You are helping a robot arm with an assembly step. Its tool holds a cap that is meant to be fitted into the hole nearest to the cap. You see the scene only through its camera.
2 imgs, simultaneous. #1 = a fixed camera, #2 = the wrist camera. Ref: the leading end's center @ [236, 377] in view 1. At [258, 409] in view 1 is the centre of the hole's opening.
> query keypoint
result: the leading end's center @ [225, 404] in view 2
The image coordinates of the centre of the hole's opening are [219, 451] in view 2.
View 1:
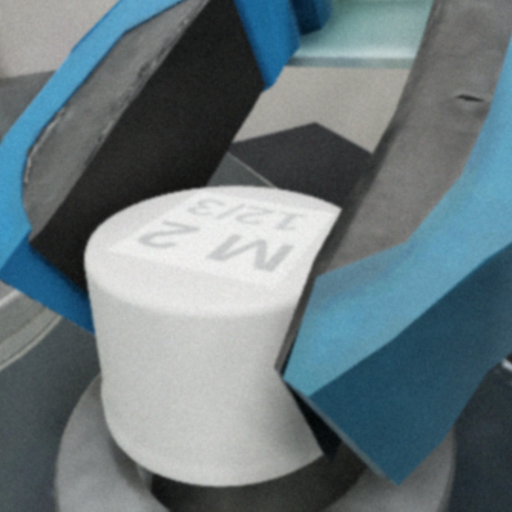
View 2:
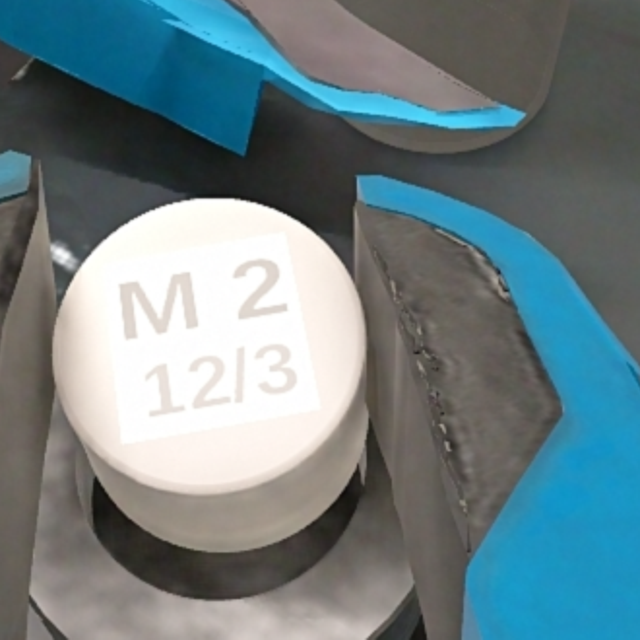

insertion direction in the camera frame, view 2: [0.06, 0.60, 0.80]
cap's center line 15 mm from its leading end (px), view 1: [233, 301]
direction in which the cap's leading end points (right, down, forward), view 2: [0.08, 0.50, 0.86]
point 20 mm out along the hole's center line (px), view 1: [246, 324]
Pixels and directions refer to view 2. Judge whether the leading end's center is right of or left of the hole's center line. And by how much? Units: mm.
1.8 mm right
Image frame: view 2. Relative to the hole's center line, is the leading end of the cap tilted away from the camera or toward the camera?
away
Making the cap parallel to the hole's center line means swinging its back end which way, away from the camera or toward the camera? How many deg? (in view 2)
7° away
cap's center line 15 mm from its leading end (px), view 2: [215, 367]
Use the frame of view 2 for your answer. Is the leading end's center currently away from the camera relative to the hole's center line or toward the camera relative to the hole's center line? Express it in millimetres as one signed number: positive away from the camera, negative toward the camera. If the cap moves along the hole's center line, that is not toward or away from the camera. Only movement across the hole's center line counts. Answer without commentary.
2.6
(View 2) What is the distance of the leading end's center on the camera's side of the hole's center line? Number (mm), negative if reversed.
-2.6
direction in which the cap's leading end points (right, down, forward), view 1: [-0.03, 0.90, 0.43]
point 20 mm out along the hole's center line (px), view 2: [209, 392]
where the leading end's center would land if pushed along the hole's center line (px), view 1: [242, 418]
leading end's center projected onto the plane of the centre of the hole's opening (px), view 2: [229, 433]
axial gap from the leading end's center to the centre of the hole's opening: 10.1 mm
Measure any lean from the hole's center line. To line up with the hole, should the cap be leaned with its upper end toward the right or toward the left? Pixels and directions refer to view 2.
Its upper end should be leaned toward the right.
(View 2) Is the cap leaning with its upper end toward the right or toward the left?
Its upper end is leaning toward the left.
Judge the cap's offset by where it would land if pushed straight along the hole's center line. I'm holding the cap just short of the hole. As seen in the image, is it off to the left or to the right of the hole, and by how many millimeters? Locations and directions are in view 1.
To the left, 2.9 mm
